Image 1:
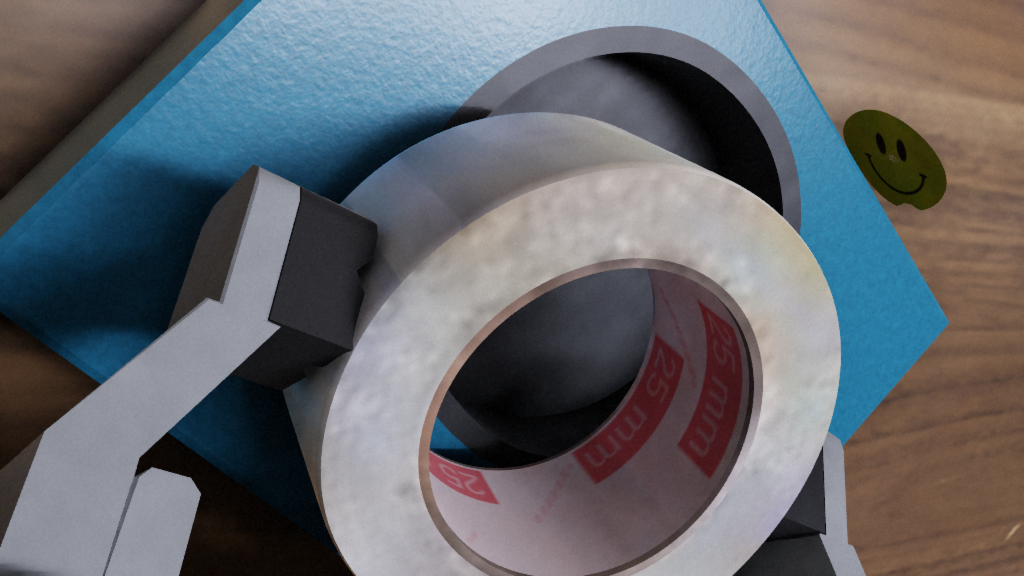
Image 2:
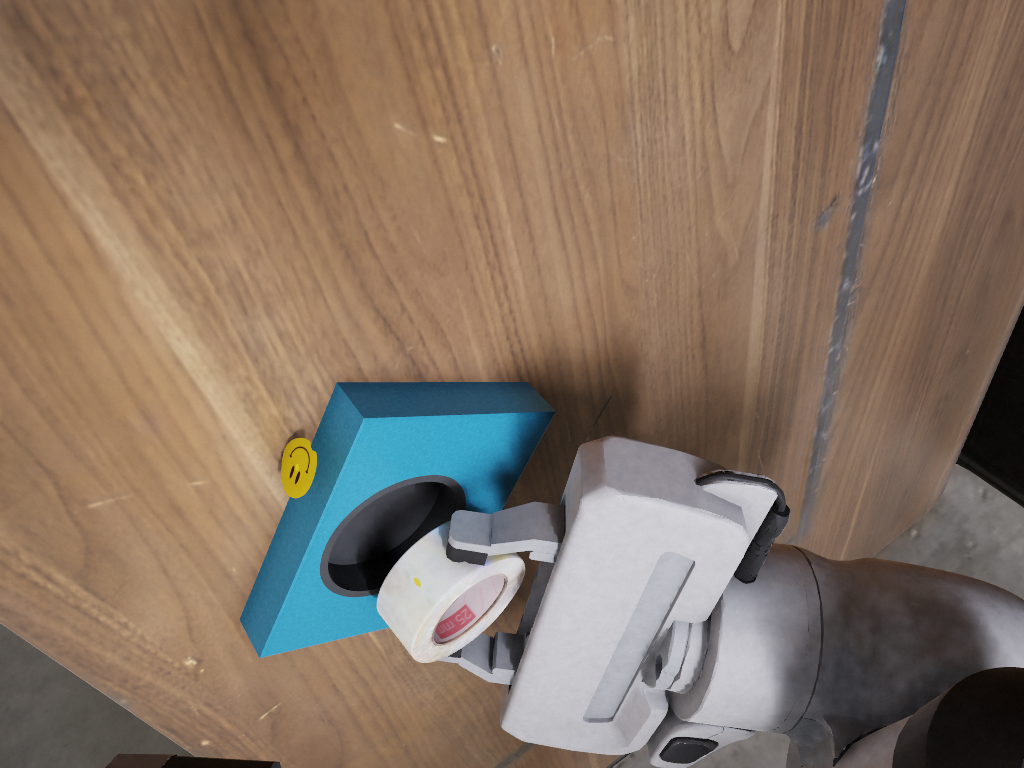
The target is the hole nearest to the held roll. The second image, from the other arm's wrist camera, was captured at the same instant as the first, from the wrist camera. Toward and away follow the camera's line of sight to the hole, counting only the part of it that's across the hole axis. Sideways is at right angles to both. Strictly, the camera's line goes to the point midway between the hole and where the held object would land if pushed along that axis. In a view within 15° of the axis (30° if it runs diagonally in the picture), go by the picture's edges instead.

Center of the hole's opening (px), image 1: [615, 262]
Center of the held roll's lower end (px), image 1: [517, 334]
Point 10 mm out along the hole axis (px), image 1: [649, 280]
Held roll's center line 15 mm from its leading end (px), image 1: [557, 381]
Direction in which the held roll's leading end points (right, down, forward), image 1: [-0.34, -0.36, 0.87]
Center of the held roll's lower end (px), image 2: [432, 567]
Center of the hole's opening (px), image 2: [395, 538]
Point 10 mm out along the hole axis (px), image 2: [405, 553]
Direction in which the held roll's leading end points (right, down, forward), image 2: [-0.64, -0.60, 0.48]
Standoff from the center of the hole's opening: 11 mm
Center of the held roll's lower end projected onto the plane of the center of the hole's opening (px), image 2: [420, 550]
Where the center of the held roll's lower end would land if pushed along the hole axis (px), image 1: [485, 311]
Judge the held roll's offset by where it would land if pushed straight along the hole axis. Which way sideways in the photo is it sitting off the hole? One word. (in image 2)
right
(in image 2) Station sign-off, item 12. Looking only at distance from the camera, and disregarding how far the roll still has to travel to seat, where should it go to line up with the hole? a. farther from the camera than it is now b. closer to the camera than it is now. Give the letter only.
b
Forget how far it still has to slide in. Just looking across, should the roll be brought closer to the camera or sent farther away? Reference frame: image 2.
closer
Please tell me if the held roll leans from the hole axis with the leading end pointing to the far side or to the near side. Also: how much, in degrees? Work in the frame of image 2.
5 deg to the near side
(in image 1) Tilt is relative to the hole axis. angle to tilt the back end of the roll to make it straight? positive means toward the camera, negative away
-2°
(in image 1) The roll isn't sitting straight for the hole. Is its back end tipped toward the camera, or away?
Toward
